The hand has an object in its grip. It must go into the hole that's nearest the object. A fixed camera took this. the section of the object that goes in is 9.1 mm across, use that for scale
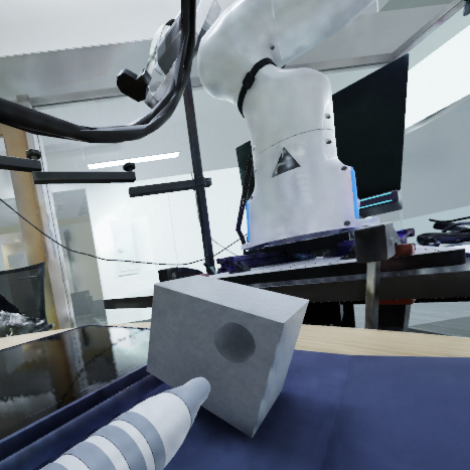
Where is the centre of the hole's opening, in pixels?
(233, 342)
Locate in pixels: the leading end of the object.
(203, 384)
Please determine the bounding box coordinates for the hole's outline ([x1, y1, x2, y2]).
[214, 322, 255, 362]
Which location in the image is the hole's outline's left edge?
(214, 336)
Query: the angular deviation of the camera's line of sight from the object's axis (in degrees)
31.2°
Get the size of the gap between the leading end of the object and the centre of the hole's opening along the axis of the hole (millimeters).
29.3 mm
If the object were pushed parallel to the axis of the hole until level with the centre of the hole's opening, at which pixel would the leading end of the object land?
(251, 344)
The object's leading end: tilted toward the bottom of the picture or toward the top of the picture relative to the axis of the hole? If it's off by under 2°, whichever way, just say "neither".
down
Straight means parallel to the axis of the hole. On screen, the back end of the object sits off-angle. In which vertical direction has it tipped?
Up
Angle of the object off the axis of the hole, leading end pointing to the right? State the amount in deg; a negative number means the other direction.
-7.1
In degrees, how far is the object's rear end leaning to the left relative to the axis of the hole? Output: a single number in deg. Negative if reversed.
-7.1
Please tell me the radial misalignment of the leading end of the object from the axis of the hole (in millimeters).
5.7 mm
